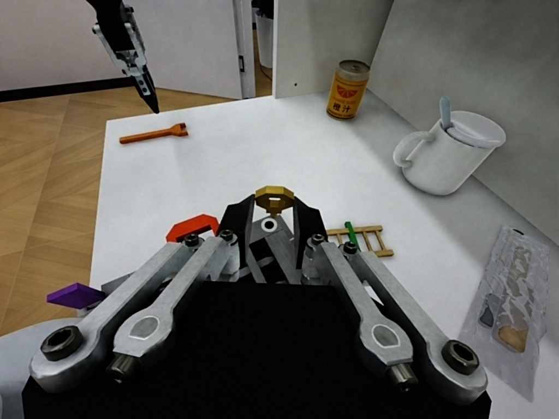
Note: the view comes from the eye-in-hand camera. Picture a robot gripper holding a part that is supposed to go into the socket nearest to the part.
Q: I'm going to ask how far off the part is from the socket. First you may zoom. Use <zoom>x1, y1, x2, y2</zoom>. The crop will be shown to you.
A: <zoom>230, 160, 330, 260</zoom>
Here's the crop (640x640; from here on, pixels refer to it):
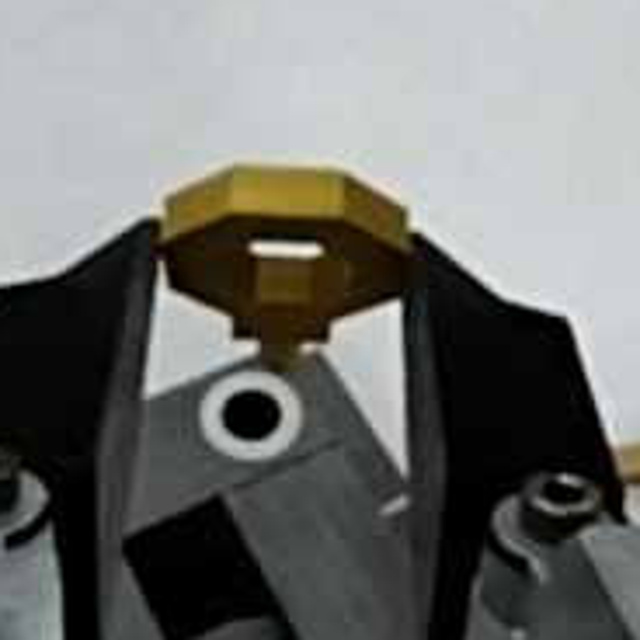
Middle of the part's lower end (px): [279, 363]
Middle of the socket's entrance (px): [251, 415]
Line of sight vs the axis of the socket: 31 degrees
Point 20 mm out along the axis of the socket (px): [252, 341]
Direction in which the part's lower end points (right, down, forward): [-0.04, 0.41, 0.91]
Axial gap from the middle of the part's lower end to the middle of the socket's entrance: 28.0 mm
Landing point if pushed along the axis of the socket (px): [275, 466]
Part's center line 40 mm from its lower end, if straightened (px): [288, 158]

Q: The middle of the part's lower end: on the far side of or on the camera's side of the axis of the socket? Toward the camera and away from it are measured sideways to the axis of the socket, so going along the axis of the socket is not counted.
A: Camera's side

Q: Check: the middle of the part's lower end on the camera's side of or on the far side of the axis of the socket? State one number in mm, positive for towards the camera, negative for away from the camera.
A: 8.7

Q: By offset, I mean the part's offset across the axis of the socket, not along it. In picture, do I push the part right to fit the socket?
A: No

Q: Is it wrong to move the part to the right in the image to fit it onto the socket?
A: Yes

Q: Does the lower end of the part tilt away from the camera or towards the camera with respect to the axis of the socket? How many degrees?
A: Away, 11 degrees
